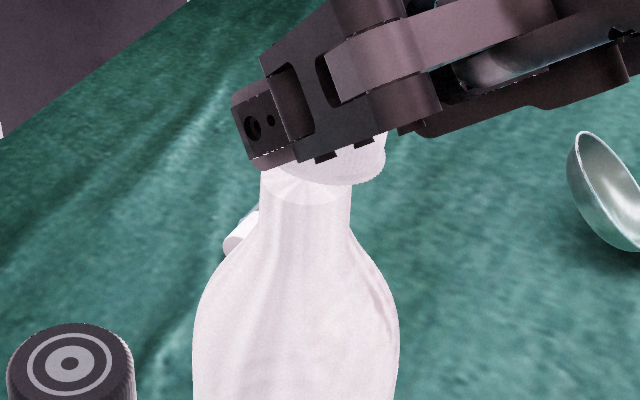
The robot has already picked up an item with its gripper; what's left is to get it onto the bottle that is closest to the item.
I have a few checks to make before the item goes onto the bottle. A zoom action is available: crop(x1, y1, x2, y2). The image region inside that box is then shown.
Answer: crop(240, 70, 440, 270)
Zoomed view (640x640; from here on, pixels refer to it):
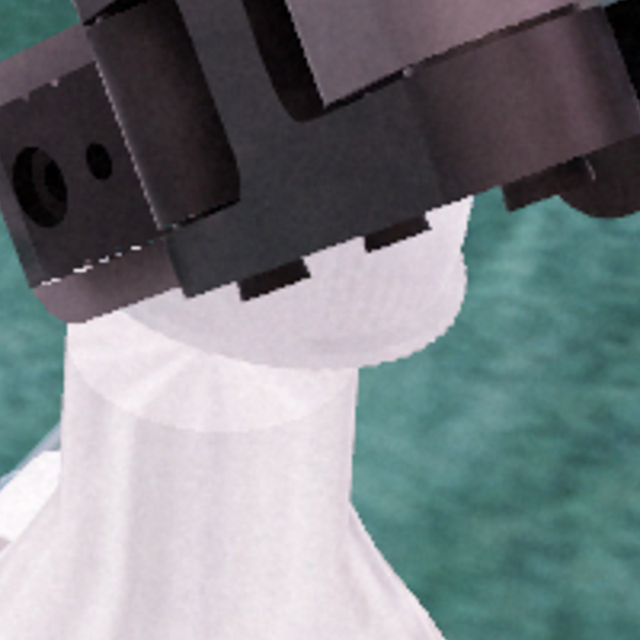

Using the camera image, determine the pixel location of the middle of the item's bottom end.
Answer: (265, 255)

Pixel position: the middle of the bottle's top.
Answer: (213, 336)

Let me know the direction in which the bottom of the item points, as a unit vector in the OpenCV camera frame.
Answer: [-0.18, 0.81, 0.56]

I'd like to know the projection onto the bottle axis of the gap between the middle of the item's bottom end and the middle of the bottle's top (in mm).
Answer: 12 mm

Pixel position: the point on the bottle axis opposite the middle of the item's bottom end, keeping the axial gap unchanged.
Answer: (218, 230)

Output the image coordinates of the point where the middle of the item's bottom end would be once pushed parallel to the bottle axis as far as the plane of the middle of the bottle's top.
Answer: (258, 362)

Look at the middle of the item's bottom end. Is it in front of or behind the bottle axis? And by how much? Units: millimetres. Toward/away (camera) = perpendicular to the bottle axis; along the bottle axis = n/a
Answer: In front, 3 mm

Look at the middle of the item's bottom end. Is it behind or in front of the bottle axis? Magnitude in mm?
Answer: In front, 3 mm

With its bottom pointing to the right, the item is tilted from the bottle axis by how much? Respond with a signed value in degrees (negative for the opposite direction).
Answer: -7

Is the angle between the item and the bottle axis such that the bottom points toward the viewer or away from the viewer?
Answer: Toward

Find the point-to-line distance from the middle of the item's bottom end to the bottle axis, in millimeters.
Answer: 5 mm

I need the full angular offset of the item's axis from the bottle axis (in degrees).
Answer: 9°
